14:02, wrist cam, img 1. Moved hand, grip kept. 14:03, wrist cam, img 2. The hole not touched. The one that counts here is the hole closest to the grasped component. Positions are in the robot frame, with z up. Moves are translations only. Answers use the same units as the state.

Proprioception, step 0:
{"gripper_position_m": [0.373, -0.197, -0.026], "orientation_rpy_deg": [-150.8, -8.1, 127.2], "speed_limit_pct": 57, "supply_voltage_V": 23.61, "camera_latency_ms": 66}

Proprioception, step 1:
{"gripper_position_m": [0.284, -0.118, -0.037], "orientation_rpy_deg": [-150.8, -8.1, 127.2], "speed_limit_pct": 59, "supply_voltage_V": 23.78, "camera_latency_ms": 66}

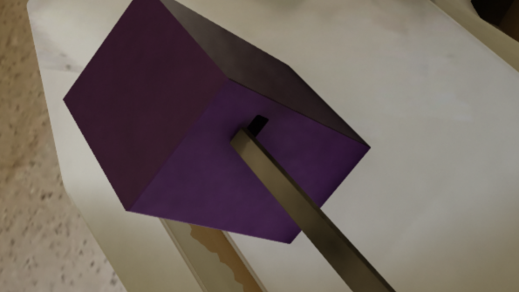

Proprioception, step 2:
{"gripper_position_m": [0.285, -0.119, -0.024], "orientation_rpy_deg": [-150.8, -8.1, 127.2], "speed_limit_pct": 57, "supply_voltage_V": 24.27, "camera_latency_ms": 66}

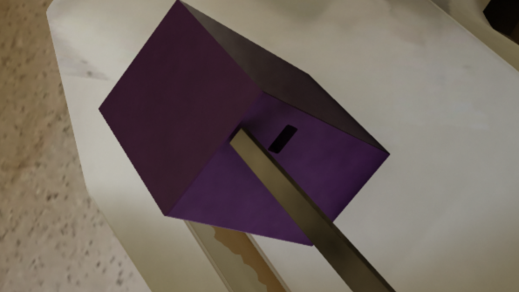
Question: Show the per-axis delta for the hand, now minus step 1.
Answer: [0.001, -0.001, 0.013]

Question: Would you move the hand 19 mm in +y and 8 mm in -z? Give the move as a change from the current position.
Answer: [0.000, 0.019, -0.008]
